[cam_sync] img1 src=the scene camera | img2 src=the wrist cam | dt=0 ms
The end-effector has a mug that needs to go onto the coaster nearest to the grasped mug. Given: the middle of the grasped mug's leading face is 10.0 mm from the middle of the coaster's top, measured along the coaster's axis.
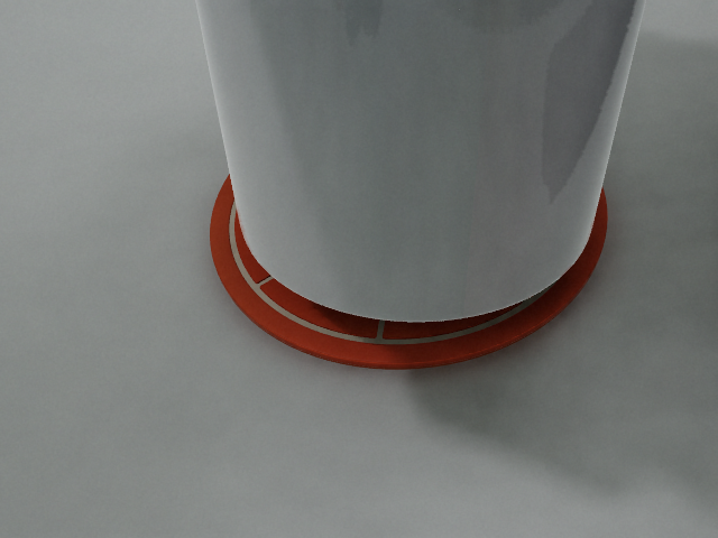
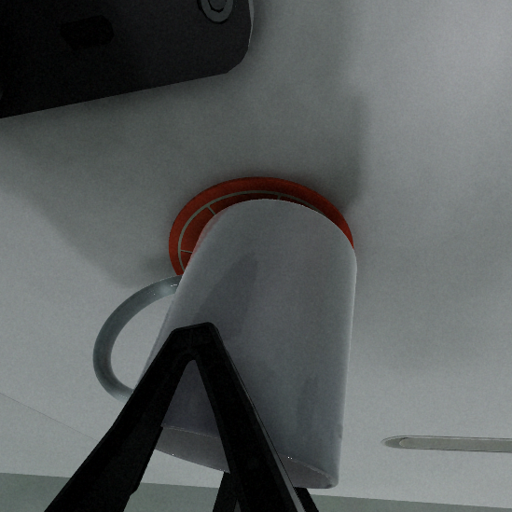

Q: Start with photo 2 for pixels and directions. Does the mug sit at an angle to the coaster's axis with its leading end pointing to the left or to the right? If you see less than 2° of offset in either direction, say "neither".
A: Right
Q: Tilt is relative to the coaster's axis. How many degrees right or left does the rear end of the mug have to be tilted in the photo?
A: 9° right.
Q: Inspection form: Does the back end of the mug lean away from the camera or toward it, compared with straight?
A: The back end leans 3° away from the camera.
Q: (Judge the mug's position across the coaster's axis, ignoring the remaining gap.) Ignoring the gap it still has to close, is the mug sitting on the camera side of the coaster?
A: Yes
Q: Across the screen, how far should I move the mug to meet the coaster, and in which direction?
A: 8.3 mm to the left
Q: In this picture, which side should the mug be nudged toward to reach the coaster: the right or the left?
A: It should be nudged toward the left.
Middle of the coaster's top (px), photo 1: (402, 199)
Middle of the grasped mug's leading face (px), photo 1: (412, 207)
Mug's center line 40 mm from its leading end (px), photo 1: (415, 37)
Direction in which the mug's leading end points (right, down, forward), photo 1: [0.04, 0.76, 0.64]
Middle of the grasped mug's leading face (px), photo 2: (274, 264)
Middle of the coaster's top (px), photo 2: (258, 265)
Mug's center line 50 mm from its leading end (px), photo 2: (253, 350)
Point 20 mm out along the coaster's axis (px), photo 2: (256, 293)
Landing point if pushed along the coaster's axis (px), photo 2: (275, 250)
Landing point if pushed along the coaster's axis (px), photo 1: (414, 237)
